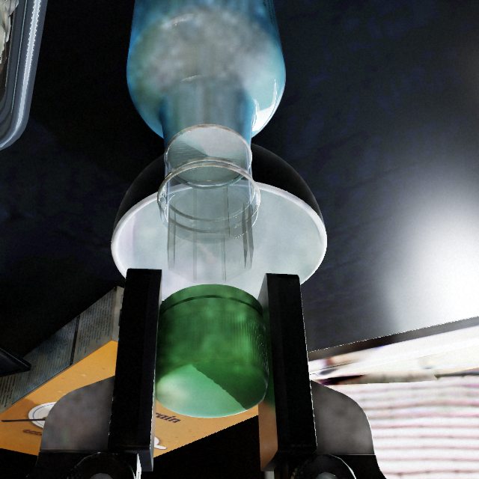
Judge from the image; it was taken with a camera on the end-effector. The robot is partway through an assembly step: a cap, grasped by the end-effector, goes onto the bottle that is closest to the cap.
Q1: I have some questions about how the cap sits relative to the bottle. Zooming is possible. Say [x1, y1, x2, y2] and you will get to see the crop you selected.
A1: [80, 180, 310, 410]
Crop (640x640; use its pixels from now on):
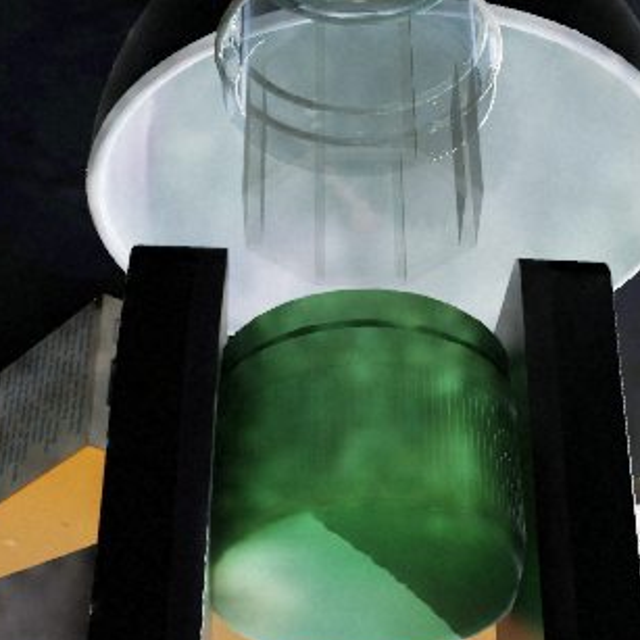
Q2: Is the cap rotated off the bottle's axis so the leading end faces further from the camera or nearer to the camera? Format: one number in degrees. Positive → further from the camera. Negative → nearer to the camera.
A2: 8
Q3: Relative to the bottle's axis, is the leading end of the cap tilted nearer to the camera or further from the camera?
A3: Further
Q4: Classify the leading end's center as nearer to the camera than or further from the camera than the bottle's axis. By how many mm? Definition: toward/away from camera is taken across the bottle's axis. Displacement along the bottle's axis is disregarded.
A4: 9.4 mm further
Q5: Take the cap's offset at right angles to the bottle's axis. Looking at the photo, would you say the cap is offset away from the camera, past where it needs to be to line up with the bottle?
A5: Yes
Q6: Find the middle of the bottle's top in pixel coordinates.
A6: x=362, y=221
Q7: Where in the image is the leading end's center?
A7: x=363, y=384
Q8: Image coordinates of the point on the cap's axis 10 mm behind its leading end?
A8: x=364, y=488
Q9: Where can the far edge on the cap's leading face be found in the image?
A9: x=364, y=469
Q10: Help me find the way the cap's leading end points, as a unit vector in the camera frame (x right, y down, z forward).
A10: [-0.05, -0.70, 0.71]
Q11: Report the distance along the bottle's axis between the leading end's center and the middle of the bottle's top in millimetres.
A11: 9.9 mm
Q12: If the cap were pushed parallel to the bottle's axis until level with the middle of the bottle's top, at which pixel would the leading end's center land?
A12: x=361, y=283
